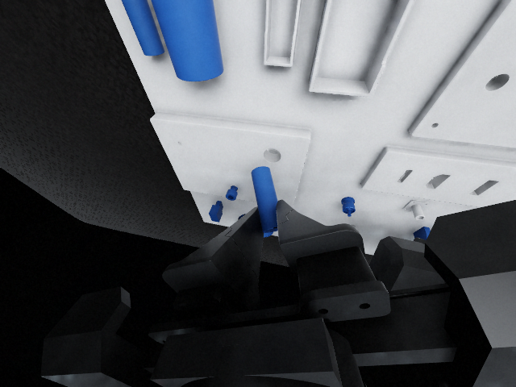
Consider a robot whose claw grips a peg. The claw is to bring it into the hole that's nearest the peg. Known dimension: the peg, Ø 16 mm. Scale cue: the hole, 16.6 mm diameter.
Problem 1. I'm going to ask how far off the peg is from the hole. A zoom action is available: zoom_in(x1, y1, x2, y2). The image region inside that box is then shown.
zoom_in(190, 90, 350, 250)
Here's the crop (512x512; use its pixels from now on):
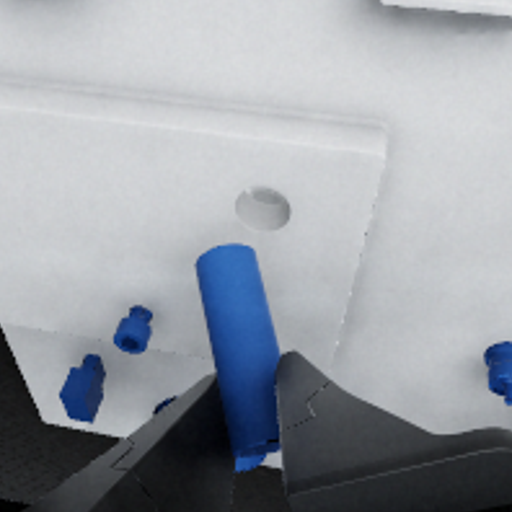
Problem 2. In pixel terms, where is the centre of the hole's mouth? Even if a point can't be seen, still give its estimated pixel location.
(262, 210)
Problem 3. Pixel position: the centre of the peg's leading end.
(225, 258)
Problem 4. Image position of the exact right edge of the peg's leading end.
(255, 255)
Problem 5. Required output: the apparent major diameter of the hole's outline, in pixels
56 px
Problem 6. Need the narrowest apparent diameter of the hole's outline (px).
44 px
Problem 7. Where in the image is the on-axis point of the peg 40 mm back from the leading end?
(258, 409)
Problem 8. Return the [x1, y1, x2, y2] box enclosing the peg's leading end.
[194, 242, 255, 274]
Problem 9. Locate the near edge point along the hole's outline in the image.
(268, 188)
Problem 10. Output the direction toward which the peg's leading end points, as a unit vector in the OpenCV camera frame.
[-0.19, -0.91, 0.36]
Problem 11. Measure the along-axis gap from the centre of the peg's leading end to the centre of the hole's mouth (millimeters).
31.2 mm
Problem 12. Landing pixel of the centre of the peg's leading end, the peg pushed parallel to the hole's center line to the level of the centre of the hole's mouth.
(246, 183)
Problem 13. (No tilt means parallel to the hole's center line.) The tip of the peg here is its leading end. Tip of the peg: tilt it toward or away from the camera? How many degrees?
Away, 14.5°
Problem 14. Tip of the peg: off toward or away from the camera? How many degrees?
Toward, 14.5°
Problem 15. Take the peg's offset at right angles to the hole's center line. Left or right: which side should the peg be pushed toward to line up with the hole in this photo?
right
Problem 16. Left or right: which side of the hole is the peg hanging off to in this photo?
left
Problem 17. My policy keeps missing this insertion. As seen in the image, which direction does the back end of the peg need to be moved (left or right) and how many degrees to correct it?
Left, 25.0 degrees
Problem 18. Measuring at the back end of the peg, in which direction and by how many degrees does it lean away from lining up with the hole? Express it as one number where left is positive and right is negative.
-25.0°
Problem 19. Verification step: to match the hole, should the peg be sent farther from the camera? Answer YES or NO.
YES
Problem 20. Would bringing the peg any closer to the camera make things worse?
Yes
